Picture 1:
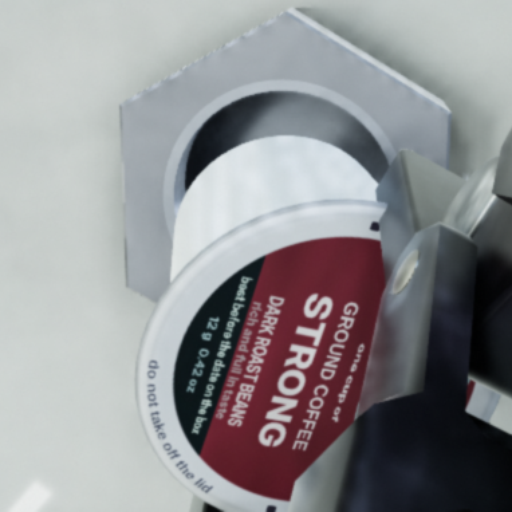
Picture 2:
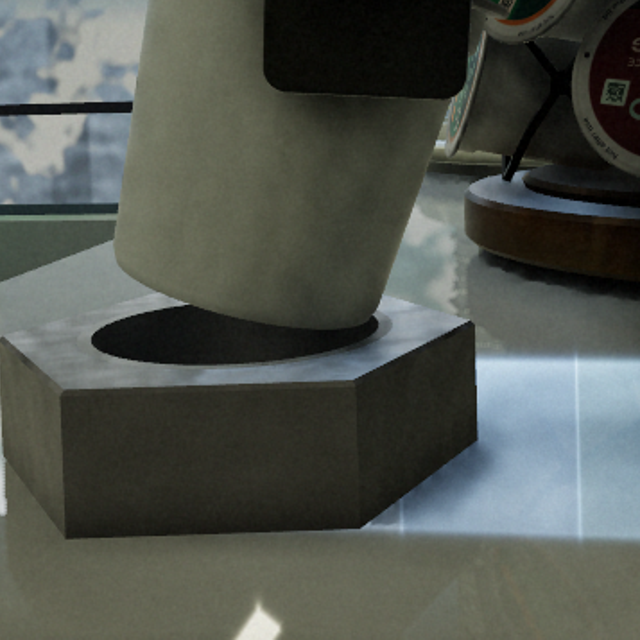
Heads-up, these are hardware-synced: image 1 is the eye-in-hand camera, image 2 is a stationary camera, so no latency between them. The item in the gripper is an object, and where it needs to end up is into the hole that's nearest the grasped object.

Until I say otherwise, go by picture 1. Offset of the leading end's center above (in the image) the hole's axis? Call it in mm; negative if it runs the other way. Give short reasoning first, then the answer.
Leading end at (281, 232), hole at (285, 202)
Gap along the axis ≈ 6.6 mm
Pushed straight in, it lands at (283, 222)
Its miss has a component of 20.3 px down in the image
Scale that way ≈ 5.48 px/mm
Offset = 20.3 / 5.48 = 3.7 mm
So: -3.7

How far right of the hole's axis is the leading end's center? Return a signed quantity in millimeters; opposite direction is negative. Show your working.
Leading end at (281, 232), hole at (285, 202)
Gap along the axis ≈ 6.6 mm
Pushed straight in, it lands at (283, 222)
Its miss has a component of 2.1 px left
Scale that way ≈ 5.66 px/mm
Offset = 2.1 / 5.66 = 0.4 mm
So: -0.4

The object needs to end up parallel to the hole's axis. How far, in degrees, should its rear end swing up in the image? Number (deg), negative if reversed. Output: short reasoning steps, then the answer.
Leading end at (281, 232)
30 mm back along its center line: (312, 320)
If it were straight, that would be at (267, 287)
The difference has a component of 36.3 px down in the image
At about 6.63 px/mm, that's 36.3 / 6.63 = 5.5 mm
Its rear end leans asin(5.5 / 30) = 11° that way, so its leading end points up in the image
So: +11

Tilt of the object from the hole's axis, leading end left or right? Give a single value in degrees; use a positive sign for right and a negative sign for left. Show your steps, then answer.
Leading end at (281, 232)
30 mm back along its center line: (312, 320)
If it were straight, that would be at (267, 287)
The difference has a component of 43.8 px right
At about 7.01 px/mm, that's 43.8 / 7.01 = 6.2 mm
Its rear end leans asin(6.2 / 30) = 12° that way, so its leading end points left
So: -12
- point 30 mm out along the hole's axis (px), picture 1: (272, 249)
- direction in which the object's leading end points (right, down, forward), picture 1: [-0.23, -0.42, 0.88]
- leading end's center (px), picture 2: (244, 284)
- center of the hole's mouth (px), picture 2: (237, 327)
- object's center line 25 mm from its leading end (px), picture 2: (288, 106)
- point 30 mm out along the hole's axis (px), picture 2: (229, 112)
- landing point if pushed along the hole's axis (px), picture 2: (246, 333)
